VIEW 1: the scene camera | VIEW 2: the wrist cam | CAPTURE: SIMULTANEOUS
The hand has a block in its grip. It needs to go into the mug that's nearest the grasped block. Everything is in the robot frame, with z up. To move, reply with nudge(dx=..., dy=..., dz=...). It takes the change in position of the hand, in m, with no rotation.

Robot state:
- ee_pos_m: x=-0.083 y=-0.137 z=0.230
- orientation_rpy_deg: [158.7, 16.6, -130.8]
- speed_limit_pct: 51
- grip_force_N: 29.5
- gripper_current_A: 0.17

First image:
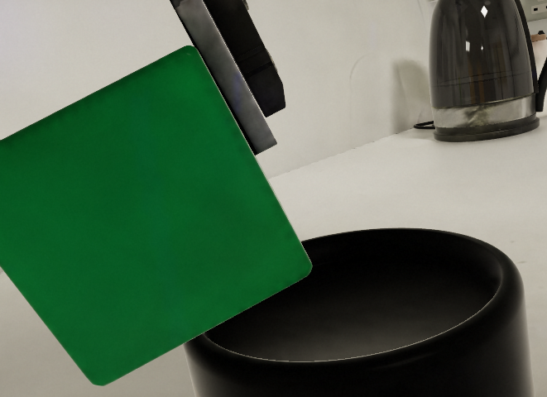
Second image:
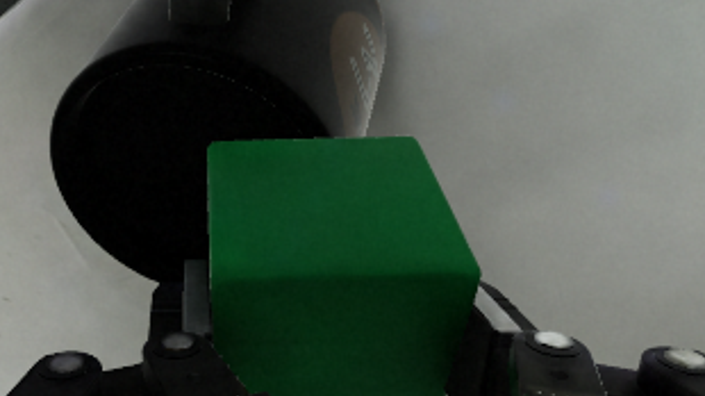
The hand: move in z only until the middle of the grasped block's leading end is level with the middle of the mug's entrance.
nudge(dx=0.000, dy=0.000, dz=-0.009)
